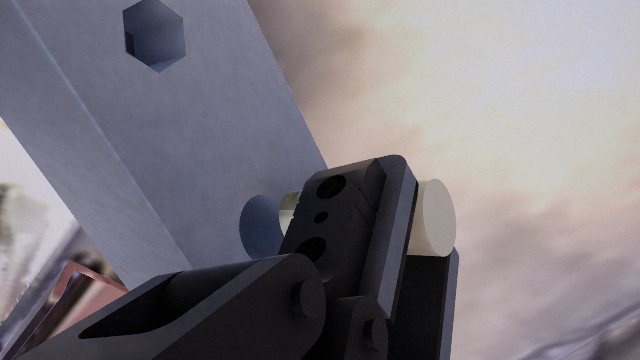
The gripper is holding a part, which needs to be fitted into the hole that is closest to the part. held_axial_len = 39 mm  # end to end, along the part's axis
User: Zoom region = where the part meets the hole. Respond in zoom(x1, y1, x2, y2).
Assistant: zoom(190, 30, 520, 360)
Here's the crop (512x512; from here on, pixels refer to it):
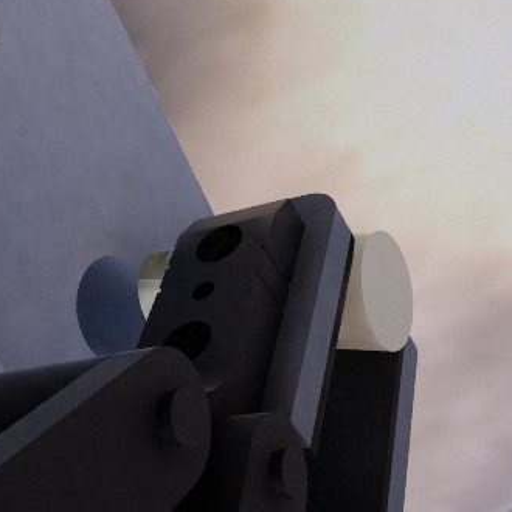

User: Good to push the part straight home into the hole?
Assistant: Not yet. Swing the part's back end 4° down in the image and 7° towards the camera, pivoting on its leading end. Move the part 3.3 mm down in the image. Then push it straight in.

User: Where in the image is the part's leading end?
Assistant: [166, 295]

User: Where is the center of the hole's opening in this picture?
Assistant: [120, 311]

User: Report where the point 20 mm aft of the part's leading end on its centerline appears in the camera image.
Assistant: [271, 294]

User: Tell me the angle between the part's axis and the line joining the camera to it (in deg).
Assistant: 51

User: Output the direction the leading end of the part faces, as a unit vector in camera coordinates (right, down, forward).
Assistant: [-0.80, 0.05, 0.60]

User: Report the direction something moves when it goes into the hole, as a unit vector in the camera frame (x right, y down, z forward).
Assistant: [-0.72, 0.00, 0.70]

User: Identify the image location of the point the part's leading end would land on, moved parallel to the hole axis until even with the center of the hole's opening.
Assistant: [122, 292]

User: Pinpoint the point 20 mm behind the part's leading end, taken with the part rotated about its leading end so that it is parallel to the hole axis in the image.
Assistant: [260, 301]

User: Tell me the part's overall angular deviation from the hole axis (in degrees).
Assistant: 8
